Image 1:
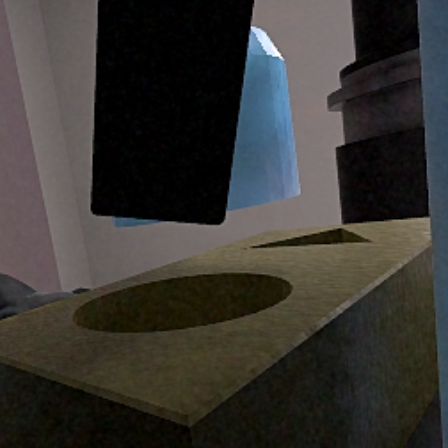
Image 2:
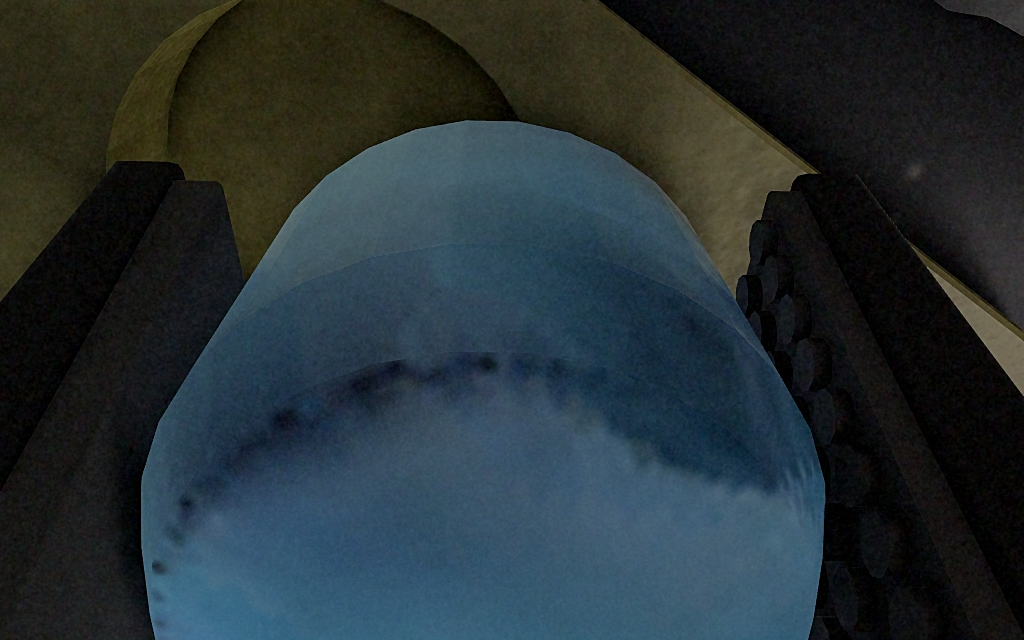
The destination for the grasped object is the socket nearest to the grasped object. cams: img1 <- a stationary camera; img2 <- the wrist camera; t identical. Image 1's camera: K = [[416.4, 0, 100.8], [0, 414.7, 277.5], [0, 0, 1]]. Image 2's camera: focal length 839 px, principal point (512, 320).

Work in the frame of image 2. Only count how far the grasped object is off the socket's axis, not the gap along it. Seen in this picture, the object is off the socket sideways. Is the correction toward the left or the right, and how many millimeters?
Toward the left, 16 mm

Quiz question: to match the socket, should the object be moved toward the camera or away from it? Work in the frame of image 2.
Toward it
